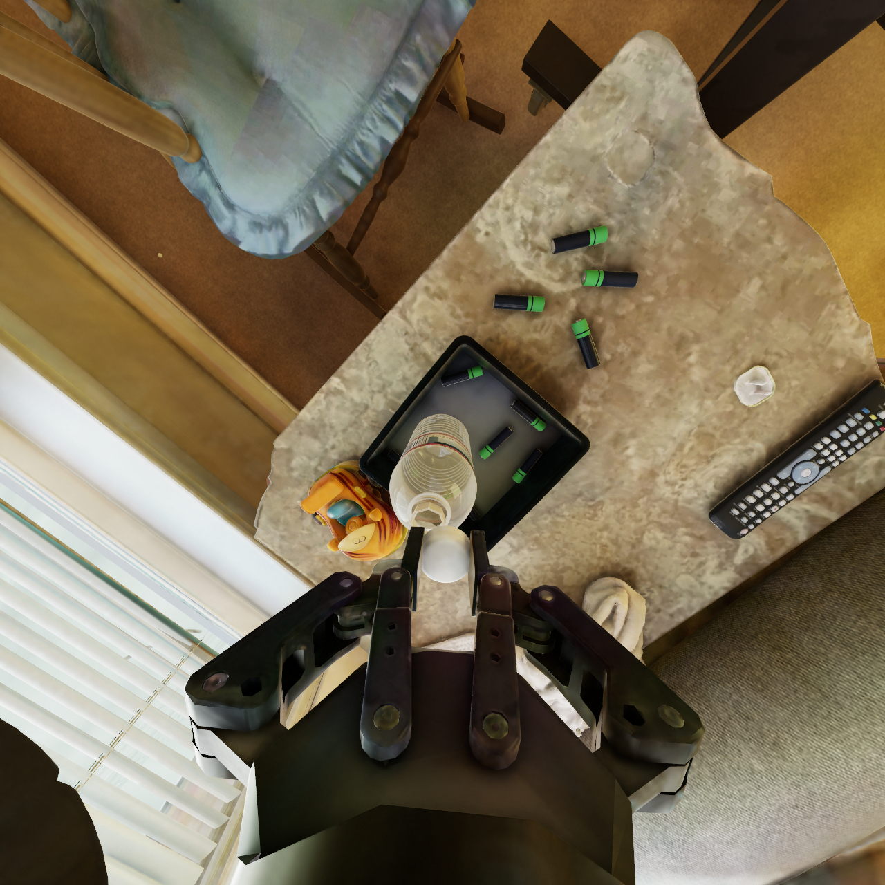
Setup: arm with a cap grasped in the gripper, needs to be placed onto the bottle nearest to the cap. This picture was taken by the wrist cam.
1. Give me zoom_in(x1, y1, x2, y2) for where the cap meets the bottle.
zoom_in(380, 460, 520, 600)
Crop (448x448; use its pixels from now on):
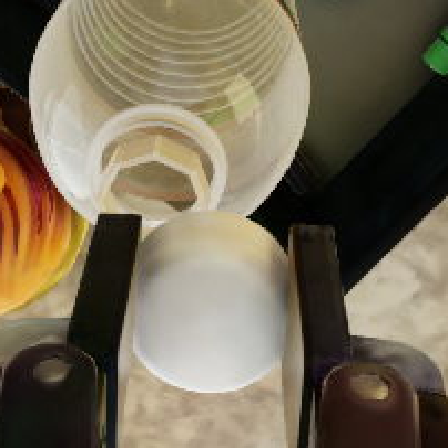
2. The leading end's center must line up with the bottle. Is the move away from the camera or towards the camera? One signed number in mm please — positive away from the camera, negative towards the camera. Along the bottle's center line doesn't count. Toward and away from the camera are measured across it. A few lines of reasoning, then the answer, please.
Leading end at (210, 284), bottle at (151, 204)
Gap along the axis ≈ 30.9 mm
Pushed straight on, it lands at (214, 192)
Its miss has a component of 18.8 px towards the camera
Scale that way ≈ 4.76 px/mm
Offset = 18.8 / 4.76 = 3.9 mm
Answer: 3.9
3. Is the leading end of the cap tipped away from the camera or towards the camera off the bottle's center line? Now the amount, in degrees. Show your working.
If it were straight, the cap would be seen about 33° from end-on
It's seen about 31° from end-on
Its rear end leans 33 - 31 = 2° towards the camera, so its leading end points away from the camera
Answer: away, 2°
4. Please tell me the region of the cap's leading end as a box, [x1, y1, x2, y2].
[127, 209, 293, 357]
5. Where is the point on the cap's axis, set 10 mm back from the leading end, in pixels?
(209, 320)
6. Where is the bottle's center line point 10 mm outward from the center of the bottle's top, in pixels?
(147, 231)
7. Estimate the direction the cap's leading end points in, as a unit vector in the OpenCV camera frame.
[0.03, -0.25, 0.97]
